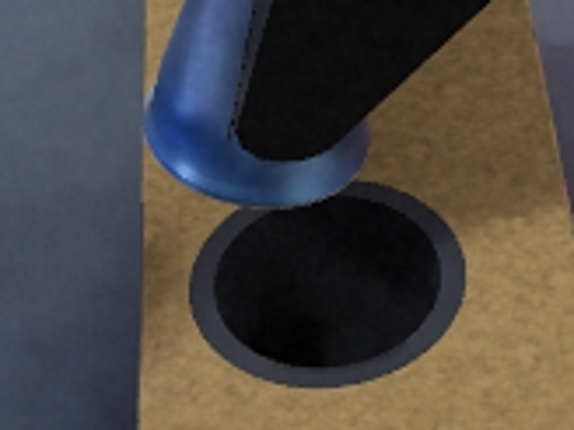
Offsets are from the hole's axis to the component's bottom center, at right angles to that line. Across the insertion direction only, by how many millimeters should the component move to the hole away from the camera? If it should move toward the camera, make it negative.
-1.9 mm

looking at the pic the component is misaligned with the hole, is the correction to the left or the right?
to the right

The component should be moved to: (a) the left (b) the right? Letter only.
b

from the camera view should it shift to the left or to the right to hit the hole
to the right

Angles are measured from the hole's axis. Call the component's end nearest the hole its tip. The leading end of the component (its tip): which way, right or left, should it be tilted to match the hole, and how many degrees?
Right, 13°

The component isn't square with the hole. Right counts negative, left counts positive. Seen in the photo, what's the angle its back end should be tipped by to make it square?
13°

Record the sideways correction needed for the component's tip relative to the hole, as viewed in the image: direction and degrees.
Right, 13°
